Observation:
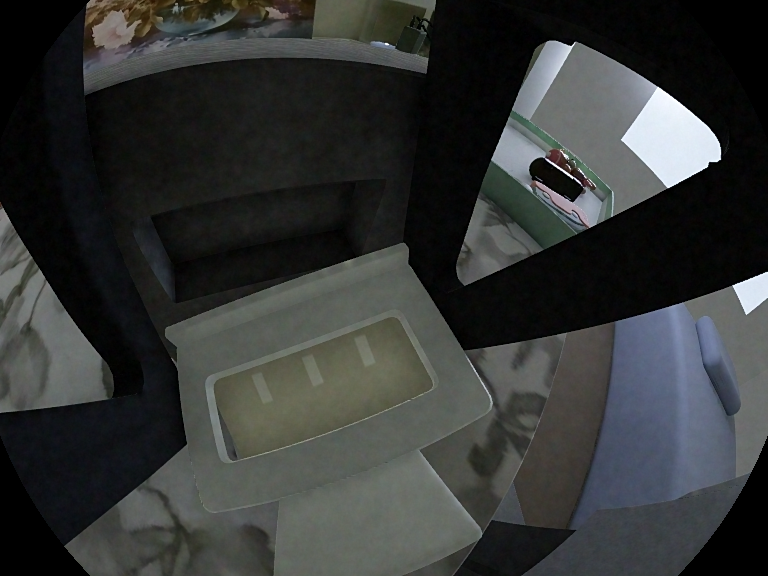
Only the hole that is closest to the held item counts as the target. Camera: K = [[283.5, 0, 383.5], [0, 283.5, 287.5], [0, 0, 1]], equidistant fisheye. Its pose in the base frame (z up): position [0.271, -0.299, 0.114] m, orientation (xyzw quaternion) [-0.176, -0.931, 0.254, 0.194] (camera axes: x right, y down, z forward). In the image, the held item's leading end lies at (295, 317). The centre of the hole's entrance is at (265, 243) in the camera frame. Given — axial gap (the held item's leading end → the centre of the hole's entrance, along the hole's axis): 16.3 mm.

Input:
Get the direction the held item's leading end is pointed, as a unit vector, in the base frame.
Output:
[-0.06, -0.99, -0.13]
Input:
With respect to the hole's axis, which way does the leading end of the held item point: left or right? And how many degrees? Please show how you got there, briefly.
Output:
Leading end at (295, 317)
30 mm back along its center line: (346, 461)
If it were straight, that would be at (353, 458)
The difference has a component of 7.1 px left
At about 5.74 px/mm, that's 7.1 / 5.74 = 1.2 mm
Its tail end leans asin(1.2 / 30) = 2° that way, so its leading end points right
Answer: Right, 2°
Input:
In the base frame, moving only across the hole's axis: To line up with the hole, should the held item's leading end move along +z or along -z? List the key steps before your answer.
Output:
Move right ≈ -1.5 mm, along [-0.99, 0.00, 0.14]
Move to the far side ≈ -6.0 mm, along [-0.14, 0.00, -0.99]
z: -1.5 × 0.14 + -6.0 × -0.99 = 5.7 mm
Answer: +z
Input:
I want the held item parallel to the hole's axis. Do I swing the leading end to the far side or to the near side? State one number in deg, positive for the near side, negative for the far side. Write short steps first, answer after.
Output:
Leading end at (295, 317)
30 mm back along its center line: (346, 461)
If it were straight, that would be at (353, 458)
The difference has a component of 1.9 px to the near side
At about 0.47 px/mm, that's 1.9 / 0.47 = 4.0 mm
Its tail end leans asin(4.0 / 30) = 8° that way, so its leading end points to the far side
Answer: 8
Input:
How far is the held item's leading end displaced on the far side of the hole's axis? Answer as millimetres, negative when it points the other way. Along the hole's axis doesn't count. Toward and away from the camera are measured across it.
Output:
6.0
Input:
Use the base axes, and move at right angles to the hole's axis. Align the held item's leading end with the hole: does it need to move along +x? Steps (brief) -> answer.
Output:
Move right ≈ -1.5 mm, along [-0.99, 0.00, 0.14]
Move to the far side ≈ -6.0 mm, along [-0.14, 0.00, -0.99]
x: -1.5 × -0.99 + -6.0 × -0.14 = 2.3 mm
Answer: Yes
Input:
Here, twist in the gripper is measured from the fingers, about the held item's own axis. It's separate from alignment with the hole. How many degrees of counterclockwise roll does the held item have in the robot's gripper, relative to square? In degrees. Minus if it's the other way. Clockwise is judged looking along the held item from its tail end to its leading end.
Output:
12
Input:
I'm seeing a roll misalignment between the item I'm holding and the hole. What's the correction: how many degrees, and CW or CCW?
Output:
14° CW
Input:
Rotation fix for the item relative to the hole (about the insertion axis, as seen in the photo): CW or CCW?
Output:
CW
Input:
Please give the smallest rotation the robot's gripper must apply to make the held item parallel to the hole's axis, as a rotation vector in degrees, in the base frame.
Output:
[-7, 0, 3]
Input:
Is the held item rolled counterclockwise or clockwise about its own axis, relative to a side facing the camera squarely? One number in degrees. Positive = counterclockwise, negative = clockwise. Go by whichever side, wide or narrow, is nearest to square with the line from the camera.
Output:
6
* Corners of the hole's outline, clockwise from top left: (127, 222), (388, 178), (360, 259), (172, 304)
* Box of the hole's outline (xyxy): [127, 178, 388, 304]
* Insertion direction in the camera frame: [-0.43, -0.81, 0.40]
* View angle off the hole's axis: 49°
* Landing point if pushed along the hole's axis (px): (276, 257)
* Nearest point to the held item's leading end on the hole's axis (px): (283, 306)
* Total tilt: 8°
